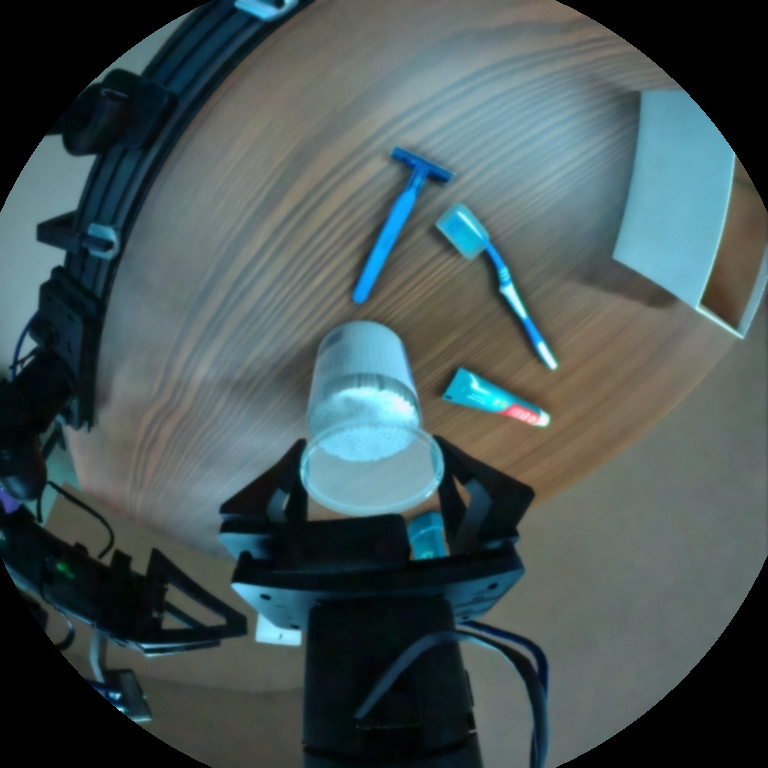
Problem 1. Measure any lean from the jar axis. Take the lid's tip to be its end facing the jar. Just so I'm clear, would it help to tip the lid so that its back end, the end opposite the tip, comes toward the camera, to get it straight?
No
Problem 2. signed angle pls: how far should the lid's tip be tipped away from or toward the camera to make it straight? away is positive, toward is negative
-6°
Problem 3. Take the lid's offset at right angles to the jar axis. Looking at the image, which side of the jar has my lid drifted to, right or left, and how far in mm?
Right, 2.9 mm
